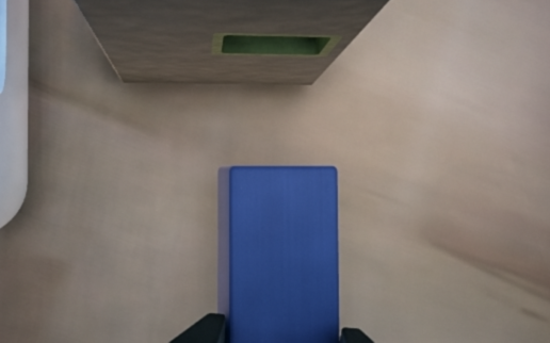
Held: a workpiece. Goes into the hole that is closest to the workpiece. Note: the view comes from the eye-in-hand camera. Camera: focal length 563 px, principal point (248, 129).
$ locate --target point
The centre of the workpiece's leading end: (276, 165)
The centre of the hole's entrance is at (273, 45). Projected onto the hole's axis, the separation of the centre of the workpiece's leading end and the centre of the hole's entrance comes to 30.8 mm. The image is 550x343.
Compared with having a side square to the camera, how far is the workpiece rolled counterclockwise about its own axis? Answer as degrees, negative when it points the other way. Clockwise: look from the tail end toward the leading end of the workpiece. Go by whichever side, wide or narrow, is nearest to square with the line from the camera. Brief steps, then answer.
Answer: Across its leading end, its midline runs from (223, 165) to (326, 165)
Square to the camera, that would run from (222, 165) to (330, 165)
So it's rolled about 17° clockwise
=> -17
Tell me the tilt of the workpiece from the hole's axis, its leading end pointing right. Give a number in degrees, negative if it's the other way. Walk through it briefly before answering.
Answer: Leading end at (276, 165)
30 mm back along its center line: (276, 296)
If it were straight, that would be at (277, 298)
The difference has a component of 1.0 px left
At about 4.4 px/mm, that's 1.0 / 4.4 = 0.2 mm
Its tail end leans asin(0.2 / 30) = 0° that way
=> 0
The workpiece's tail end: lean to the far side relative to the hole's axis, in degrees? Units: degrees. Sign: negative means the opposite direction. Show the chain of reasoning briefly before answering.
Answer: If it were straight, the workpiece would be seen about 86° from end-on
It's seen about 90° from end-on
Its tail end leans 90 - 86 = 4° to the far side, so its leading end points to the near side
=> 4
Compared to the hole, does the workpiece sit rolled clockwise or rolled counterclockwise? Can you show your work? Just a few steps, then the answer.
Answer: Across its leading end, its midline runs from (223, 165) to (326, 165)
Matched to the hole, that would run from (222, 165) to (329, 165)
So it's rolled about 10° clockwise
=> Clockwise
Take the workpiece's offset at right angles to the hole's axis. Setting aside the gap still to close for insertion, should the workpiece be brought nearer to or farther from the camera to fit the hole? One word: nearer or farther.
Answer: farther
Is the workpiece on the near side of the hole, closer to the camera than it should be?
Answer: Yes
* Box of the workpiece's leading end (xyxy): [216, 165, 339, 165]
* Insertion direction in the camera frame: [-0.01, -0.99, 0.14]
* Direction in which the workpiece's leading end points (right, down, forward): [0.00, -1.00, 0.07]
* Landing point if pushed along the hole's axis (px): (274, 37)
